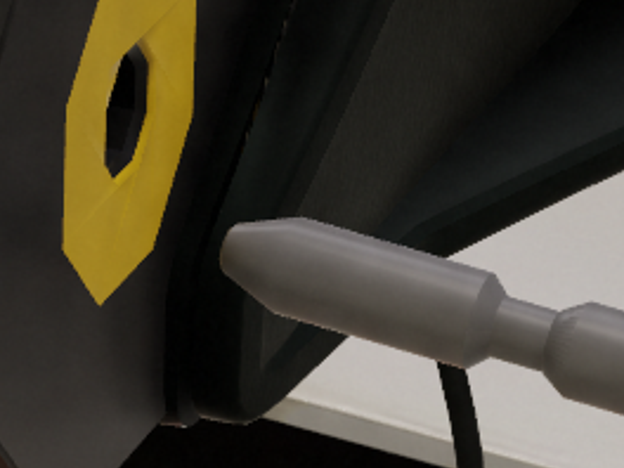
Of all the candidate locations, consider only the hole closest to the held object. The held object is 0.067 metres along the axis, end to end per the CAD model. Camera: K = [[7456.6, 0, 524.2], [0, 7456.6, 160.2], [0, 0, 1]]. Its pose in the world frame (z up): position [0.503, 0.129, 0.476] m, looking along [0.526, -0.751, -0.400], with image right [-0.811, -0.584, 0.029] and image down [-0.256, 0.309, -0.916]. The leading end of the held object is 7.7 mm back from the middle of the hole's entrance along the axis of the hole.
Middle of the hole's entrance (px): (129, 111)
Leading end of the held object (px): (226, 246)
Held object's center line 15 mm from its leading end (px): (461, 315)
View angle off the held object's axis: 76°
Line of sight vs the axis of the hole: 72°
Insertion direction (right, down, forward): [-0.95, -0.16, 0.26]
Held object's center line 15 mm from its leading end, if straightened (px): (463, 289)
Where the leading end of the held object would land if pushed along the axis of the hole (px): (105, 225)
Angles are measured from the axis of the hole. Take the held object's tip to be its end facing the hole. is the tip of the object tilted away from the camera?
no
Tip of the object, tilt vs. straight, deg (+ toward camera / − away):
3°
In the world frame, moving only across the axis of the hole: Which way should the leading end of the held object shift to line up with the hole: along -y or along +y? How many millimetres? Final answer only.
3.4 mm -y
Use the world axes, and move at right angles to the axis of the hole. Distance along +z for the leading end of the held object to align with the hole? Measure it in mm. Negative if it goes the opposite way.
6.1
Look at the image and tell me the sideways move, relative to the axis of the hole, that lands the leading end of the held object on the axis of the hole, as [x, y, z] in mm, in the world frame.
[1.0, -3.4, 6.1]
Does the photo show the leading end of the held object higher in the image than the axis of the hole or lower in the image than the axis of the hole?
Lower
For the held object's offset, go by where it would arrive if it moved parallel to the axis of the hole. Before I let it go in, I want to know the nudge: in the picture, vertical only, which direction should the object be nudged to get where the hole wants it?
Up
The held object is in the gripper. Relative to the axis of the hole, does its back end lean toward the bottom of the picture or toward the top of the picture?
Down
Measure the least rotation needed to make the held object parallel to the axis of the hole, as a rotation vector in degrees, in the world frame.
[-2, 6, 0]
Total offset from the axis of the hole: 7.0 mm
